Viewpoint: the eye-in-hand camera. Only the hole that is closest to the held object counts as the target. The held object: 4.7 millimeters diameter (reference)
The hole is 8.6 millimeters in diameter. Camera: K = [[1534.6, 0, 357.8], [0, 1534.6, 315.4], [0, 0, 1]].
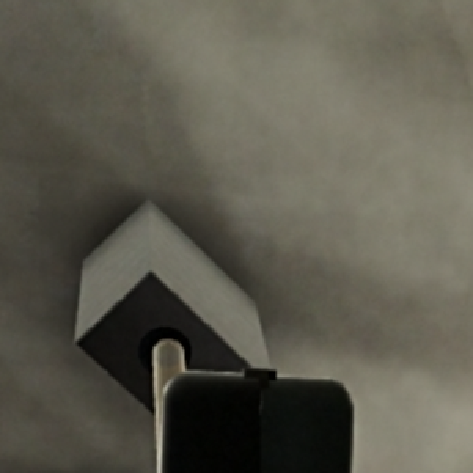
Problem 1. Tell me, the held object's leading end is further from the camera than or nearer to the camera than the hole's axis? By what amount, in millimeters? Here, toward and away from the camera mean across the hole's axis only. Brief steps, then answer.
Leading end at (168, 351), hole at (164, 351)
Gap along the axis ≈ 5.1 mm
Pushed straight in, it lands at (167, 340)
Its miss has a component of 10.9 px nearer to the camera
Scale that way ≈ 5.79 px/mm
Offset = 10.9 / 5.79 = 1.9 mm
Answer: Nearer, 1.9 mm

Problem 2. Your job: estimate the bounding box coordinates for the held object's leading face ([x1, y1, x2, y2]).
[153, 337, 183, 365]

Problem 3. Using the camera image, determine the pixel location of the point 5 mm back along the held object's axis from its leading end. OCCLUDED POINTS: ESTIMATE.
(168, 362)

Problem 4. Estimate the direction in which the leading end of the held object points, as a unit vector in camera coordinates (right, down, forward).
[-0.14, -0.33, 0.94]
